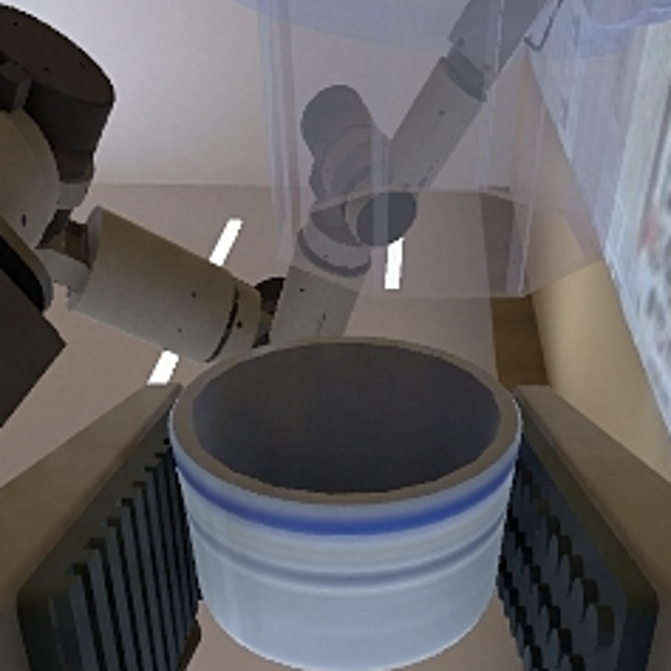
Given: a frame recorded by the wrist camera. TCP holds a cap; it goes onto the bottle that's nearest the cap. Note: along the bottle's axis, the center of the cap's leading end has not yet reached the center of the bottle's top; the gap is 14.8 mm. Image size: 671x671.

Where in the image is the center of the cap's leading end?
(346, 408)
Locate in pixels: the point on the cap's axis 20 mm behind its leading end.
(348, 572)
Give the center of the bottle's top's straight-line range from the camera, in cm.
8.0 cm
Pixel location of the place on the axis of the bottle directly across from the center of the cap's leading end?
(429, 398)
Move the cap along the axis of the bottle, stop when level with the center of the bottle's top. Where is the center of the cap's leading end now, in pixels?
(342, 243)
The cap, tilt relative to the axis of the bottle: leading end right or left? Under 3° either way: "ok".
ok
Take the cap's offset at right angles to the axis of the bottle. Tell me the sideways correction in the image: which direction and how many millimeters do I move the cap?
Right, 8.1 mm
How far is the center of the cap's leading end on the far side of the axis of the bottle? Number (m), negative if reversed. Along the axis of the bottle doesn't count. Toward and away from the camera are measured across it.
-0.0022
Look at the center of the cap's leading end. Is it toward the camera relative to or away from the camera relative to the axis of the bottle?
toward
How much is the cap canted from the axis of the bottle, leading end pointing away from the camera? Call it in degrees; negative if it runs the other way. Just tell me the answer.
1
